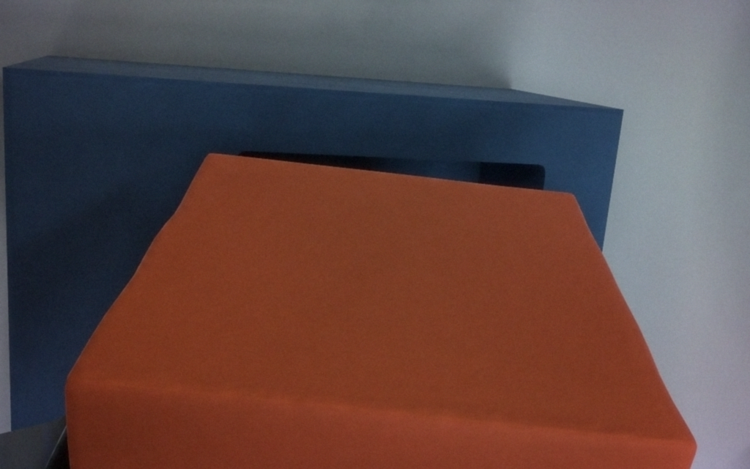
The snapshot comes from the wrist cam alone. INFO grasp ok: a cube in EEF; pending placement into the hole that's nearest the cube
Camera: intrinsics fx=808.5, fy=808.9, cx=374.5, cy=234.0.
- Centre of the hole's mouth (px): (385, 318)
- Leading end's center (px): (371, 332)
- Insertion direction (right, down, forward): [-0.25, -0.24, 0.94]
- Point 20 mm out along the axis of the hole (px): (415, 357)
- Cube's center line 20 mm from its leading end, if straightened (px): (403, 378)
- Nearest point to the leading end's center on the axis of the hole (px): (405, 344)

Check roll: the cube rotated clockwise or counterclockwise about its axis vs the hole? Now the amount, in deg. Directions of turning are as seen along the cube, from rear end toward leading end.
0°

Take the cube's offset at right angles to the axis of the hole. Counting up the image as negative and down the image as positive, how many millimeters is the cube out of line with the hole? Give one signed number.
-3.0 mm

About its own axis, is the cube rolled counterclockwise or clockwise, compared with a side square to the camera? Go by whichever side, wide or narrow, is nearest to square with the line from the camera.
Clockwise

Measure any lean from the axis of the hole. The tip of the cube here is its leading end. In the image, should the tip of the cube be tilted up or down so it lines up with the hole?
down

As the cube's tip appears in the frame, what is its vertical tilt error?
Tip tilted up

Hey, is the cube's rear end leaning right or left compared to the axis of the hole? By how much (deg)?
16° left
